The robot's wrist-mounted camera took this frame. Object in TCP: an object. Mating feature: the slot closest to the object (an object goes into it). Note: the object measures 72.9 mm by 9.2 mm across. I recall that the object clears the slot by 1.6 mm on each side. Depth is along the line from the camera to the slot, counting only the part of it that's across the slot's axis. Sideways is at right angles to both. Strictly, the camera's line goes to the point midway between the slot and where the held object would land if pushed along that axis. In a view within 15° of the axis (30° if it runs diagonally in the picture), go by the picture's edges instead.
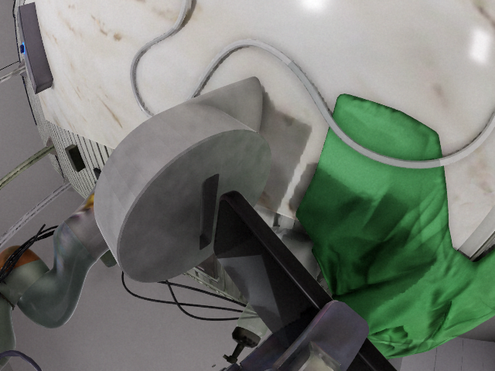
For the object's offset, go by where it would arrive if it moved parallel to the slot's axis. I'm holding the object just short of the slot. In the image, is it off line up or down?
up
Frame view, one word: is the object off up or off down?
up
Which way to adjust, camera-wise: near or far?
Near.
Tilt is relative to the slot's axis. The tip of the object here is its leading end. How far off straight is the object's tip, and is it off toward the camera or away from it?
4.2°, away from the camera
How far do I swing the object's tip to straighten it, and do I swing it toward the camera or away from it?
4.2°, toward the camera
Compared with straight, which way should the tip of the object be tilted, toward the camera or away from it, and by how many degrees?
Toward the camera, 4.2°
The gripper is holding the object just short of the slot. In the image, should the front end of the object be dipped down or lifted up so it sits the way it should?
down
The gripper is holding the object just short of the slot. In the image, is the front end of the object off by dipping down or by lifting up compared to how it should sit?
up
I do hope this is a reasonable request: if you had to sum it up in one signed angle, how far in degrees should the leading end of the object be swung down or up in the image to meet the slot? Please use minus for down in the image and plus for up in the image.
-9.4°
